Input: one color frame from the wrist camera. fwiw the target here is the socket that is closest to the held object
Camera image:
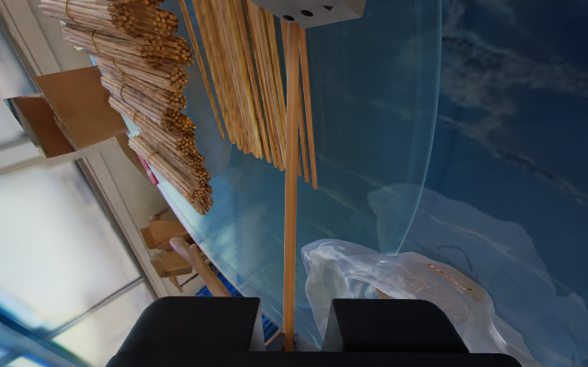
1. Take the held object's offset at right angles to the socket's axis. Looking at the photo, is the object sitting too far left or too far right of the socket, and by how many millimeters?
Too far left, 6 mm
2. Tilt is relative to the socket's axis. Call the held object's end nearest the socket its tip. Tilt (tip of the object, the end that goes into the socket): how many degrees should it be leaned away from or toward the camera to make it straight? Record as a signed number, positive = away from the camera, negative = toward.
-19°
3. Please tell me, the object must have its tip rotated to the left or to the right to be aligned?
To the right.
